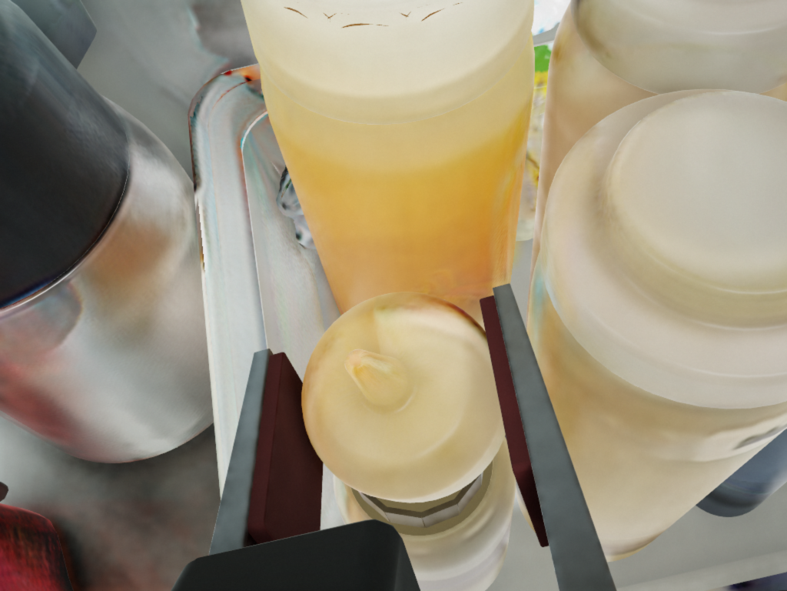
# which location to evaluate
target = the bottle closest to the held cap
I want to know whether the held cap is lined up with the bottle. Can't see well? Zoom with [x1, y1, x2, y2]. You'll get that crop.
[200, 211, 580, 591]
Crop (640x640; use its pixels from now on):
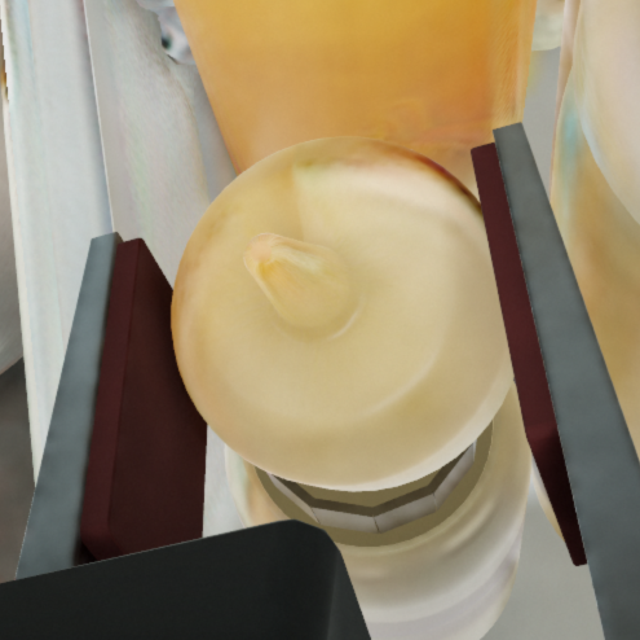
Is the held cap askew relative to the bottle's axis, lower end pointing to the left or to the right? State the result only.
Right
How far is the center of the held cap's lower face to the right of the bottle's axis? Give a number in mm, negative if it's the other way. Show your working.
Lower end at (360, 321), bottle at (360, 394)
Gap along the axis ≈ 35.0 mm
Pushed straight on, it lands at (380, 398)
Its miss has a component of 18.2 px to the right
Scale that way ≈ 6.52 px/mm
Offset = 18.2 / 6.52 = 2.8 mm
Final answer: 2.8
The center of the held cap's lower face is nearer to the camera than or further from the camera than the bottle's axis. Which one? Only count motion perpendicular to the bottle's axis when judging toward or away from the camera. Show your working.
Lower end at (360, 321), bottle at (360, 394)
Gap along the axis ≈ 35.0 mm
Pushed straight on, it lands at (380, 398)
Its miss has a component of 9.0 px nearer to the camera
Scale that way ≈ 6.37 px/mm
Offset = 9.0 / 6.37 = 1.4 mm
Final answer: Nearer
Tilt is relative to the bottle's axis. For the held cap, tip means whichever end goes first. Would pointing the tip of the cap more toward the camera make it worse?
No
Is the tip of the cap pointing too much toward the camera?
No
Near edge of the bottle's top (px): (394, 510)
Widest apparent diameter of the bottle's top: 236 px
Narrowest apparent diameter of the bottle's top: 224 px
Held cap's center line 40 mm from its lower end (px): (264, 254)
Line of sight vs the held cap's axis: 17 degrees
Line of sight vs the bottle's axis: 17 degrees
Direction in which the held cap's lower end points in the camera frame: [0.26, 0.30, 0.92]
